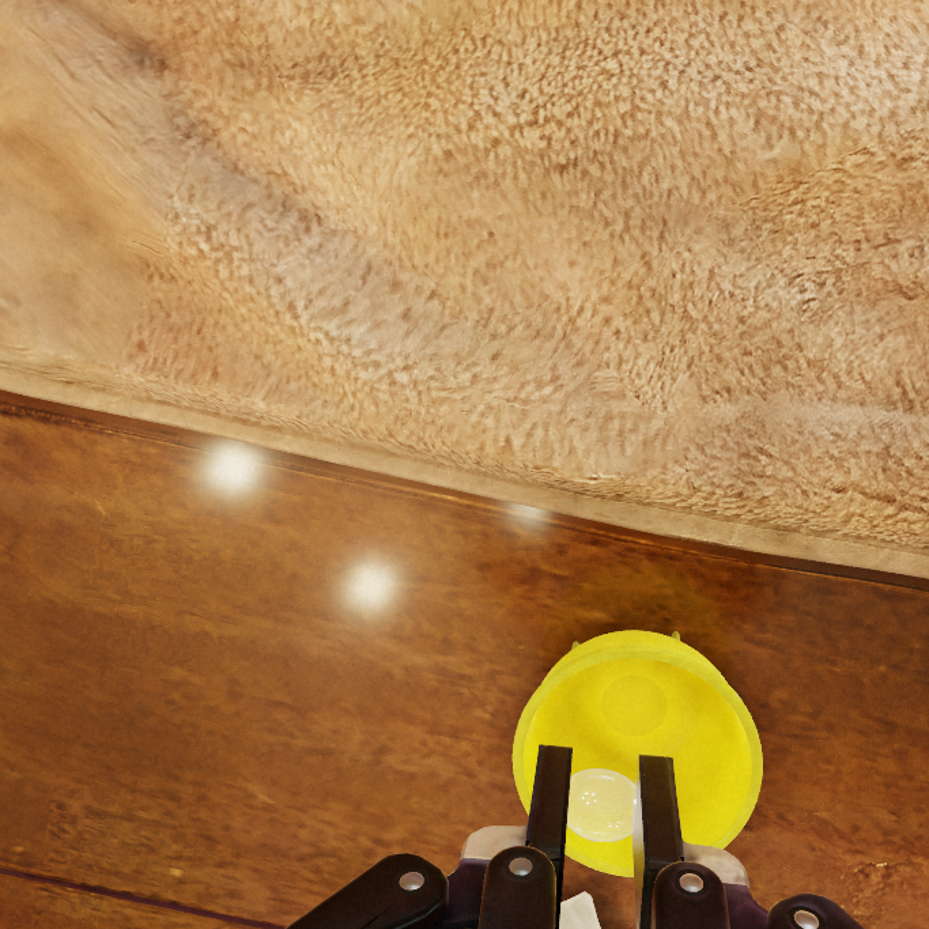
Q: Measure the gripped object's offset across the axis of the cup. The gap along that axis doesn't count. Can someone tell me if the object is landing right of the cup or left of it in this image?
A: It's landing left of it.

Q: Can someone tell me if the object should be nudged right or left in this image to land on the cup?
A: It should be nudged right.

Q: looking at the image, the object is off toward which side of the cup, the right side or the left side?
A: the left side

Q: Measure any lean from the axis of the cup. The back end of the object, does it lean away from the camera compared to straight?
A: Yes

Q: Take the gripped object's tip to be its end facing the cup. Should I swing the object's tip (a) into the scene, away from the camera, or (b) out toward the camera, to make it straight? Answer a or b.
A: a

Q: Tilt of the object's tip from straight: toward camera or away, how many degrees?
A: Toward, 14°
